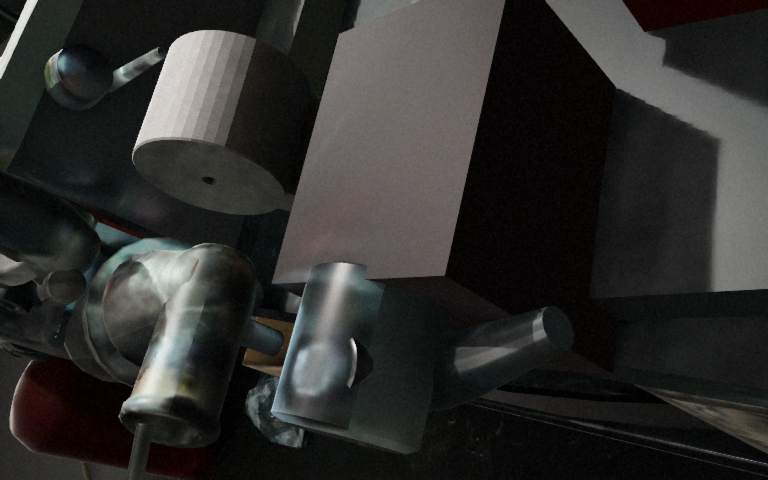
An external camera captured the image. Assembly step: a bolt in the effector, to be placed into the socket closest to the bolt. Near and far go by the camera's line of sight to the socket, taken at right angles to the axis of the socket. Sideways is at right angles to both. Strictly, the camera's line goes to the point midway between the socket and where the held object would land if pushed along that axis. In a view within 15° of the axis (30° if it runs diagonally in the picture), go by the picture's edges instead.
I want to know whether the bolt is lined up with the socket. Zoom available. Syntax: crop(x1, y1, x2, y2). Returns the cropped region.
crop(0, 30, 450, 480)
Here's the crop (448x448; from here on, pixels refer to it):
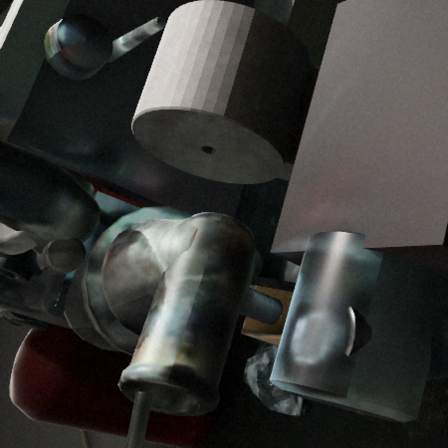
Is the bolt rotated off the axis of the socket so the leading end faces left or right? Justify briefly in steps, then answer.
Leading end at [145, 391]
10 mm back along its center line: [137, 432]
If it were straight, that would be at [133, 431]
The difference has a component of 3.9 px right
At about 4.07 px/mm, that's 3.9 / 4.07 = 1.0 mm
Its back end leans asin(1.0 / 10) = 6° that way, so its leading end points left
Final answer: Left
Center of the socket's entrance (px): [209, 150]
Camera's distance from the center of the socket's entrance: 20.9 cm
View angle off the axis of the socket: 66°
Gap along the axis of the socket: 71.7 mm
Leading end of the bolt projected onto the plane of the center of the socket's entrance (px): [215, 151]
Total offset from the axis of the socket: 1.8 mm
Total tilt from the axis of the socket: 6°
